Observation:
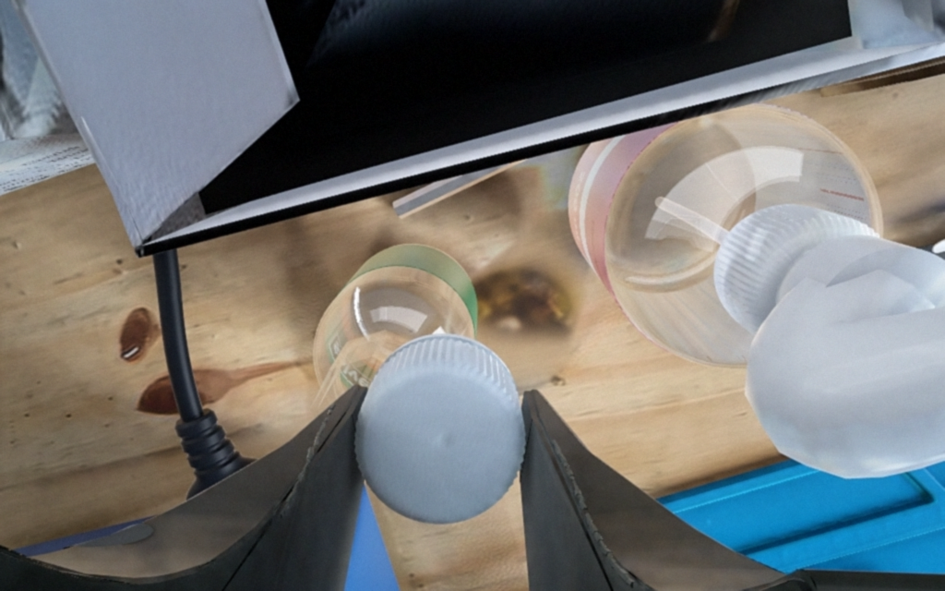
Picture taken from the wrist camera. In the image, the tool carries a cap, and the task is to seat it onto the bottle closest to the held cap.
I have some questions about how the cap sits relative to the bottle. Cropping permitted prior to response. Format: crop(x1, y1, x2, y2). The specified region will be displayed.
crop(180, 71, 700, 591)
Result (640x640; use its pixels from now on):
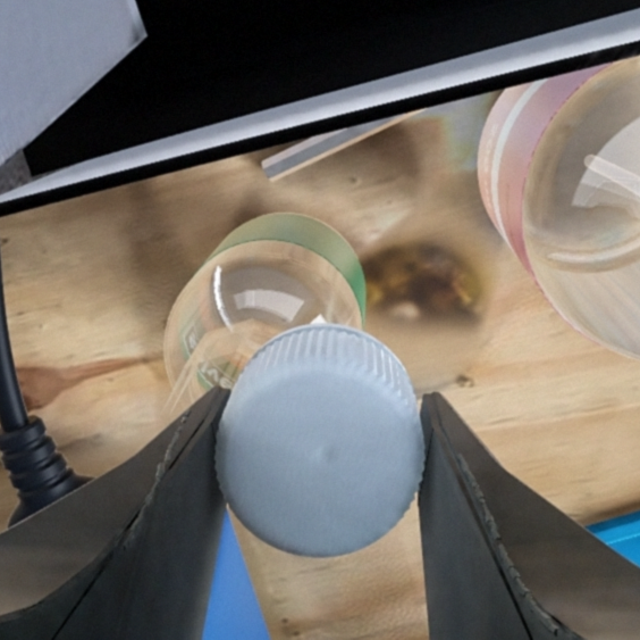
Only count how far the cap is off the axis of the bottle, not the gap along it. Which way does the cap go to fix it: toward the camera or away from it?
Away from the camera, 8.8 mm.
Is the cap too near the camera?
Yes
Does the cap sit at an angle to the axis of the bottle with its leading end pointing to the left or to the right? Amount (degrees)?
0 degrees
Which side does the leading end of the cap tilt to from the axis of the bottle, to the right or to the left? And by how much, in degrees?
0 degrees
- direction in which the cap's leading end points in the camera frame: [-0.01, -0.16, 0.99]
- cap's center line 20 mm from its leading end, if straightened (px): (317, 465)
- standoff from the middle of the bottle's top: 6.8 mm
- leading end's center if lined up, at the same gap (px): (227, 437)
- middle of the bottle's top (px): (233, 421)
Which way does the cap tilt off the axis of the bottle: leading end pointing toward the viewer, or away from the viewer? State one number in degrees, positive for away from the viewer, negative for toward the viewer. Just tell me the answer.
5
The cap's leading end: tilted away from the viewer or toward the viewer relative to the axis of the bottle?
away
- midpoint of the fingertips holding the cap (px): (324, 381)
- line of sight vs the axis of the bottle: 25 degrees
